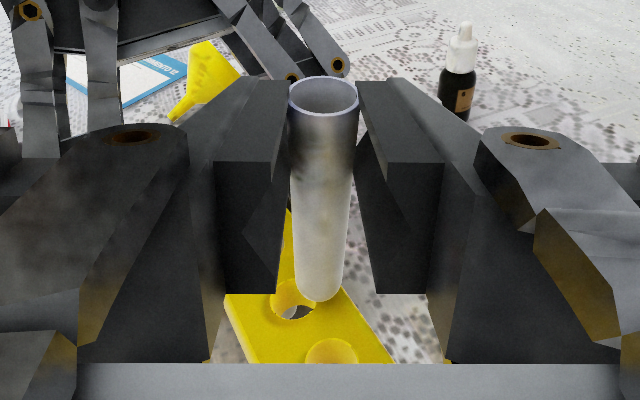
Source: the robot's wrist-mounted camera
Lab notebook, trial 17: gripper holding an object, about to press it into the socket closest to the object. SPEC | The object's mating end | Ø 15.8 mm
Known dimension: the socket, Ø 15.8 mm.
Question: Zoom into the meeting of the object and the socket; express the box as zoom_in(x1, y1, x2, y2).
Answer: zoom_in(250, 130, 490, 370)
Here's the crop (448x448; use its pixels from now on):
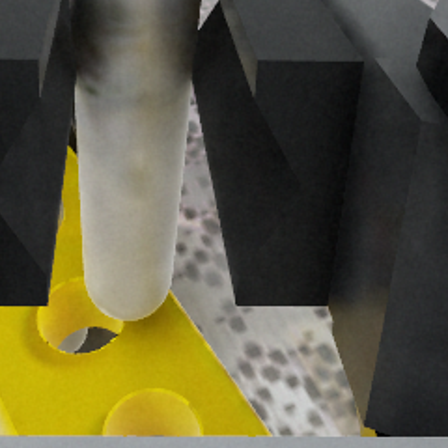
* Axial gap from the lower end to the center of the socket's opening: 4.2 mm
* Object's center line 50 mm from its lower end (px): (133, 94)
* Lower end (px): (127, 293)
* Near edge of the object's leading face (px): (133, 324)
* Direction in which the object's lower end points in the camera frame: [-0.02, 0.71, 0.71]
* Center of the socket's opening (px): (81, 314)
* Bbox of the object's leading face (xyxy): [91, 264, 163, 325]

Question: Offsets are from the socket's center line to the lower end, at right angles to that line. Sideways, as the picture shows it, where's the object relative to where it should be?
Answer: Too far right

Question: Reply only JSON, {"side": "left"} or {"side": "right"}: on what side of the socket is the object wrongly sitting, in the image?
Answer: {"side": "right"}
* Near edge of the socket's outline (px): (87, 352)
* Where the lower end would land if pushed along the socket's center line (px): (129, 306)
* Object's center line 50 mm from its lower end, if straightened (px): (100, 96)

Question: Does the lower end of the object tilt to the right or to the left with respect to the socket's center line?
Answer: Left

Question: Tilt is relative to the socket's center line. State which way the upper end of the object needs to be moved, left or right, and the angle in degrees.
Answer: Left, 5 degrees
